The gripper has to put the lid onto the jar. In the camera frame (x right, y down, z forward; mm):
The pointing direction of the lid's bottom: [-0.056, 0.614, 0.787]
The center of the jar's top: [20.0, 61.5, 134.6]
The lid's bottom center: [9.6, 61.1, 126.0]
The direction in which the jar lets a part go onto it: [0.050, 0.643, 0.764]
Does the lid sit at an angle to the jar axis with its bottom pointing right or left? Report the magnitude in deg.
left, 6°
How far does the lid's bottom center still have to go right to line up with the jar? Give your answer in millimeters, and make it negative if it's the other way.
10.1
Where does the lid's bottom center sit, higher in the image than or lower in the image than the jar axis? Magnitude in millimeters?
lower, 5.2 mm
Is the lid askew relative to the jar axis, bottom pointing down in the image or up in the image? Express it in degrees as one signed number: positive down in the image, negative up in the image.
-2
